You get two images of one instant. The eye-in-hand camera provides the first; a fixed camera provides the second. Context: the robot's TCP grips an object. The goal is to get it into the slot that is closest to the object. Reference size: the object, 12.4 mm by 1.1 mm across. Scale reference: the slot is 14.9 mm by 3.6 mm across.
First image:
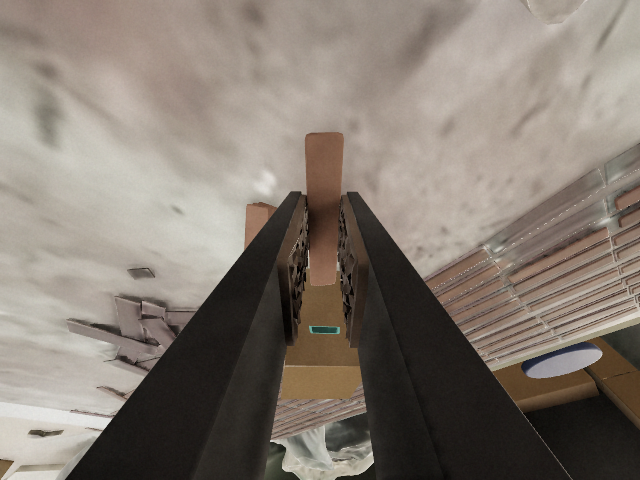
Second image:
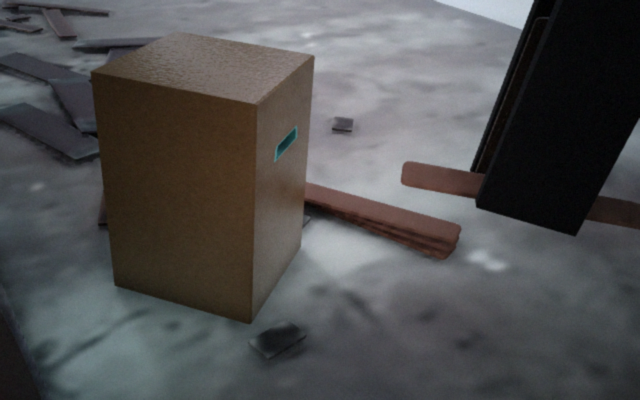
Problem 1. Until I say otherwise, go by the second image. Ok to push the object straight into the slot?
No. Tilt the object's back end 9° toward the camera, pivoting on its leading end. Turn it 4° clockwise, as seen from its back end. Shift the object 1.1 mm up in the image and 7.1 mm toward the camera. Then push it straight in.

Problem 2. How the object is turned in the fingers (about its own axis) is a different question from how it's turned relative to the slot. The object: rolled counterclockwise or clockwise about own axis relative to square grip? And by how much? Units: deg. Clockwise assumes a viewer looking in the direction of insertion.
counterclockwise, 9°
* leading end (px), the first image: (323, 285)
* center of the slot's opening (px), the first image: (324, 329)
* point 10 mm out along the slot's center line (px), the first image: (327, 319)
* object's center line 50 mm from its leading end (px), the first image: (324, 182)
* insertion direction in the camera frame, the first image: [-0.15, 0.80, 0.58]
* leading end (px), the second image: (401, 171)
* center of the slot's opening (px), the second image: (286, 142)
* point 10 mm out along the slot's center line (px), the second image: (321, 149)
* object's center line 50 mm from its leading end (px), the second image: (587, 205)
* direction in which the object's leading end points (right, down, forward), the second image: [-0.98, -0.19, 0.08]
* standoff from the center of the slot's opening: 31.7 mm
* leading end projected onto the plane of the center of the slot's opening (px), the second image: (293, 148)
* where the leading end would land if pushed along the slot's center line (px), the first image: (314, 322)
